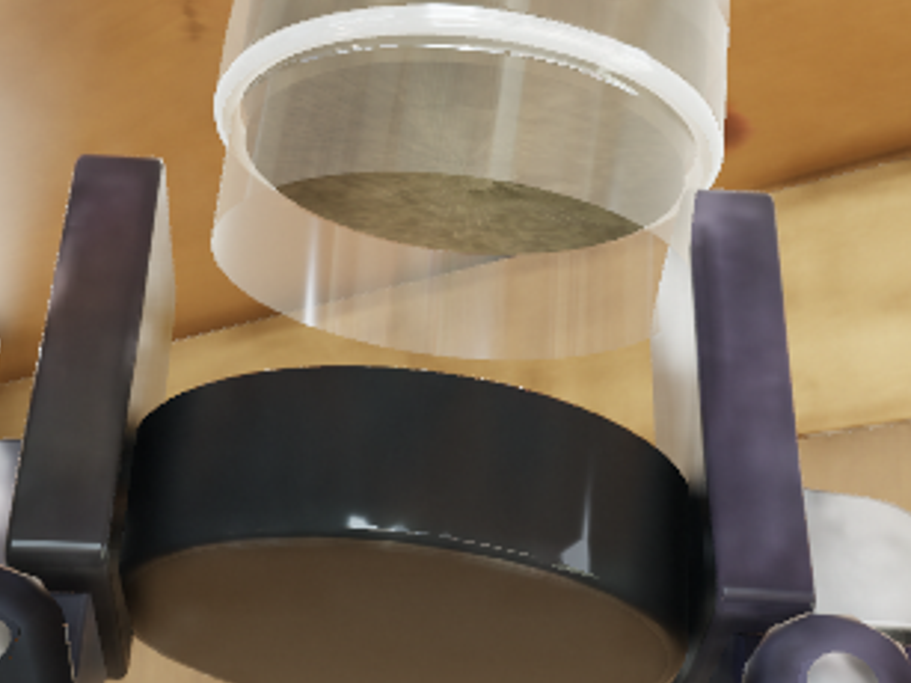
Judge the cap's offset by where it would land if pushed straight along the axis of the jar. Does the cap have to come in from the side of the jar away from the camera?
Yes

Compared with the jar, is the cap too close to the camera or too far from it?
Too far

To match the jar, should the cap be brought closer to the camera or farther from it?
Closer

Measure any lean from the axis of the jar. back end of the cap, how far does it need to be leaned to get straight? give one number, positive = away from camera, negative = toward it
+6°

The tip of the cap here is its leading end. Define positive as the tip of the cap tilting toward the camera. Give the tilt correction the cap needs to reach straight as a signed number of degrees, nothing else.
6

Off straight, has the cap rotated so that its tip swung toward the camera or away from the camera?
Away from the camera

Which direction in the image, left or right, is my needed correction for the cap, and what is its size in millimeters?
Right, 1.5 mm
